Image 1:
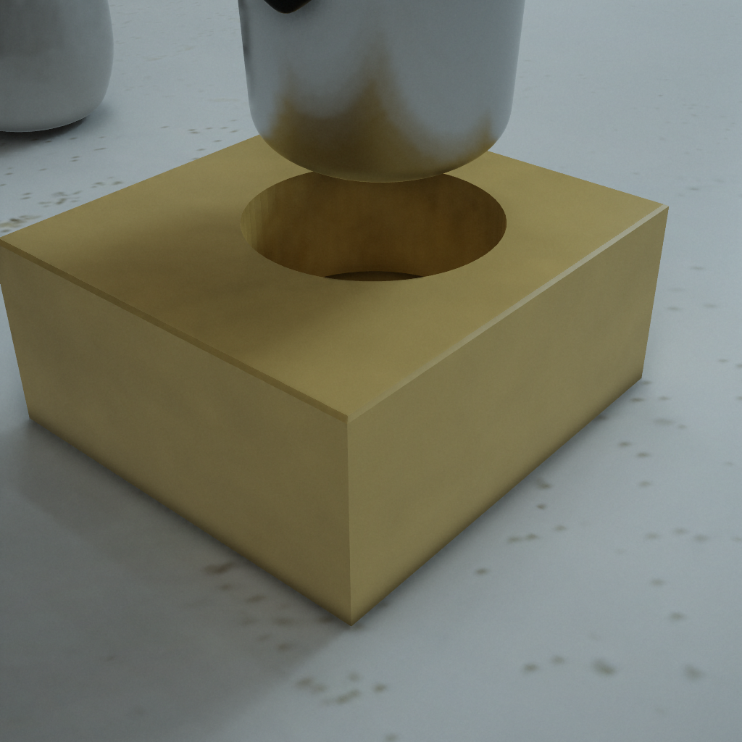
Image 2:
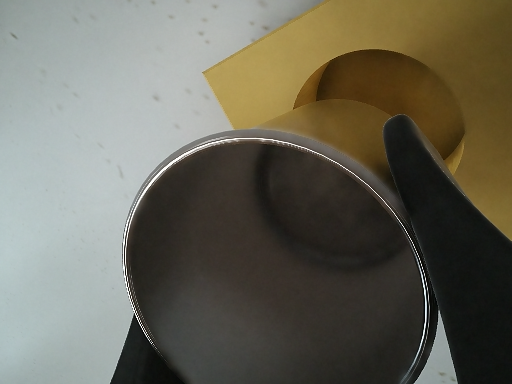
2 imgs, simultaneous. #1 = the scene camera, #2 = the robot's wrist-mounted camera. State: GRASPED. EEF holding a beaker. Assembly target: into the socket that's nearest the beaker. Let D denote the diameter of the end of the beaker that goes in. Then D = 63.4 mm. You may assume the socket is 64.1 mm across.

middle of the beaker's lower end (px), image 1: [380, 114]
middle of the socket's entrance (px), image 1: [373, 217]
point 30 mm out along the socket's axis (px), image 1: [373, 96]
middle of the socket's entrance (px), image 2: [371, 136]
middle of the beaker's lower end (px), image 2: [338, 186]
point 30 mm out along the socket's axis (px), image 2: [350, 170]
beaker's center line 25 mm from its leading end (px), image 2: [322, 209]
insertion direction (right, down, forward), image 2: [0.41, -0.45, 0.79]
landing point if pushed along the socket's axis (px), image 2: [353, 162]
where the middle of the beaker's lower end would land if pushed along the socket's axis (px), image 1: [380, 194]

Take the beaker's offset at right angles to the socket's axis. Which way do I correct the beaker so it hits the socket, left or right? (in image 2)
right

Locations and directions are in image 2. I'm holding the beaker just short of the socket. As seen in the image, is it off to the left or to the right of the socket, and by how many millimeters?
To the left, 5.6 mm

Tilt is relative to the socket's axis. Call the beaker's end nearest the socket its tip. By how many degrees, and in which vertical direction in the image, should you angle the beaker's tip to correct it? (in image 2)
11° up

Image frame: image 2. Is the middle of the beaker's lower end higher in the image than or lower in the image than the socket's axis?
lower

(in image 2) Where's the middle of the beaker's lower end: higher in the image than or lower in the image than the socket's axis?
lower

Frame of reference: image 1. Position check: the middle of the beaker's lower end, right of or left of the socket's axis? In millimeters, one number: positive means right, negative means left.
1.7

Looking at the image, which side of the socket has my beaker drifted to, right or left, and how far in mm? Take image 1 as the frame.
Right, 1.7 mm
